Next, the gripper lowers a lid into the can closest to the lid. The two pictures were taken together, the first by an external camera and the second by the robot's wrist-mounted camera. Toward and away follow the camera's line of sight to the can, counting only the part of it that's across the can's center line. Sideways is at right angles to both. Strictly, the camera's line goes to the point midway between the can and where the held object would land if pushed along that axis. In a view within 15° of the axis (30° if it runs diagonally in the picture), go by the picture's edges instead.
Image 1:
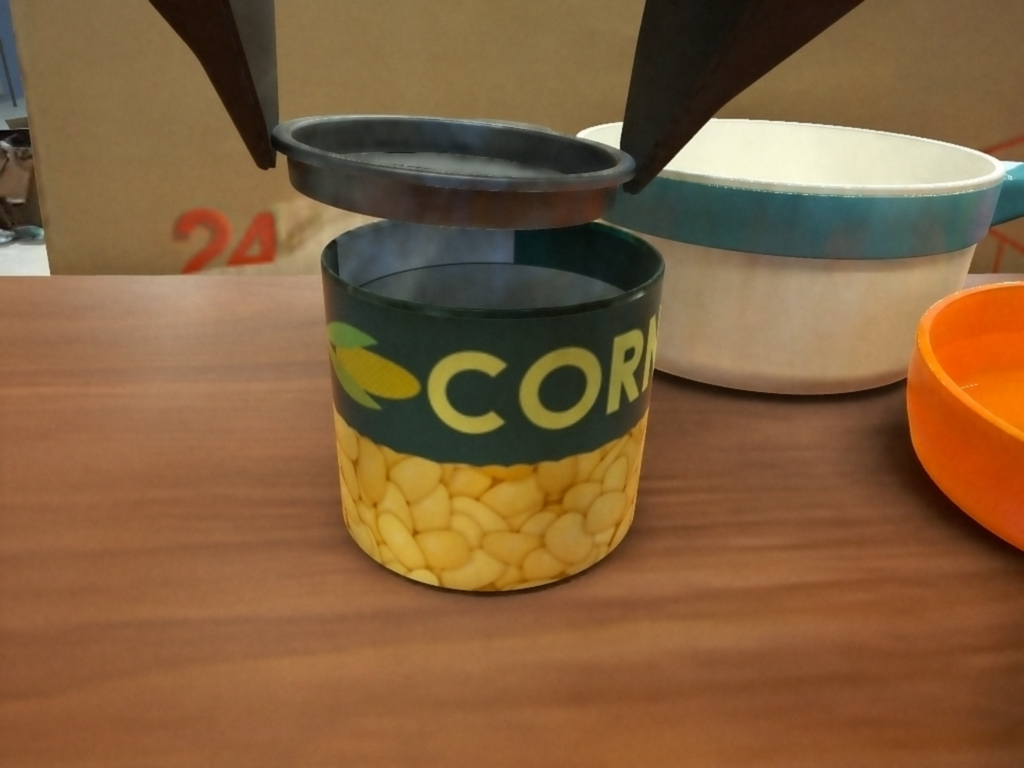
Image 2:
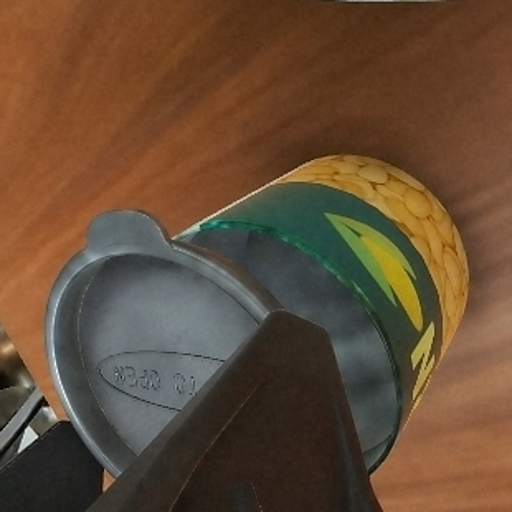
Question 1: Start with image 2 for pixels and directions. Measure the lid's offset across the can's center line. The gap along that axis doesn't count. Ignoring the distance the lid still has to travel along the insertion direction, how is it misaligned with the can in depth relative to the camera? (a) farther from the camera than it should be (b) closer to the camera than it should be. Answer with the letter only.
a
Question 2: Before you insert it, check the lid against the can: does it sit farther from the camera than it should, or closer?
Farther
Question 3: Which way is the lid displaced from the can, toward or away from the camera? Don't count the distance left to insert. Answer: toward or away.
away
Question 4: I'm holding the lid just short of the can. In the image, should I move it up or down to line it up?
down
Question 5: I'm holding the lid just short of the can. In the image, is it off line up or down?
up
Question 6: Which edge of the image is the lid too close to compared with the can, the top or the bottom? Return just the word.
top
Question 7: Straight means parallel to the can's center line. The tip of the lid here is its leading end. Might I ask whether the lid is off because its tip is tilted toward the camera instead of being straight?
No
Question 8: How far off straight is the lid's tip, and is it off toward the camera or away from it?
4°, away from the camera
